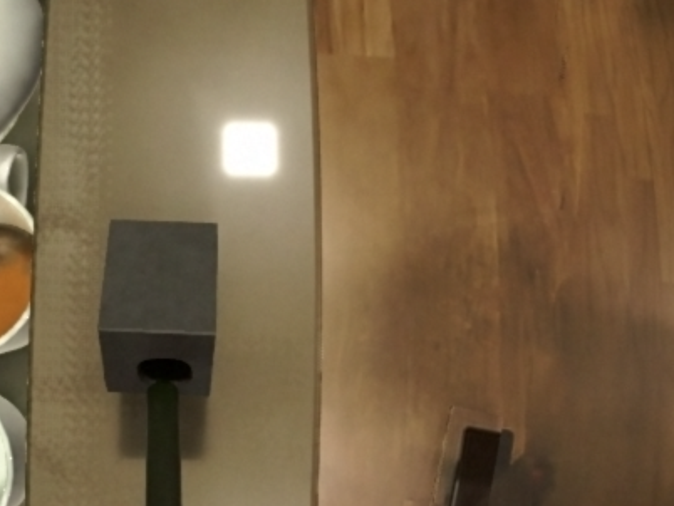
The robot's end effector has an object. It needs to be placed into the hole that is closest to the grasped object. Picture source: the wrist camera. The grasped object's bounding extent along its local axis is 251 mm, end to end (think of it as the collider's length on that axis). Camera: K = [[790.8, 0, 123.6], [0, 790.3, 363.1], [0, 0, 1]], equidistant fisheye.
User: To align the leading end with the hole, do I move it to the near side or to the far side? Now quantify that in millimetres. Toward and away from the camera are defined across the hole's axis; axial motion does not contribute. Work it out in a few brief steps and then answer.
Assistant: Leading end at (162, 389), hole at (164, 373)
Gap along the axis ≈ 2.9 mm
Pushed straight in, it lands at (163, 379)
Its miss has a component of 6.4 px to the far side
Scale that way ≈ 2.11 px/mm
Offset = 6.4 / 2.11 = 3.0 mm
Final answer: 3.0 mm to the near side

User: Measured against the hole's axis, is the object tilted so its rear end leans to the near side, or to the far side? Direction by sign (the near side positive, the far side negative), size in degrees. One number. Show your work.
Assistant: If it were straight, the object would be seen about 61° from end-on
It's seen about 49° from end-on
Its rear end leans 61 - 49 = 12° to the near side, so its leading end points to the far side
Final answer: +12

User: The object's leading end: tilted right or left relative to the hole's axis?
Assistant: Left

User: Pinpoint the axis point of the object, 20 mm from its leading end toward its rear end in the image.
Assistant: (163, 458)

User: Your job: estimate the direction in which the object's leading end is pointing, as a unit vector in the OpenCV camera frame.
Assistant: [0.02, -0.73, 0.68]

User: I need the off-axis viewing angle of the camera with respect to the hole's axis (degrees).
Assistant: 60

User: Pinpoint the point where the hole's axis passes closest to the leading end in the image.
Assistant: (164, 383)
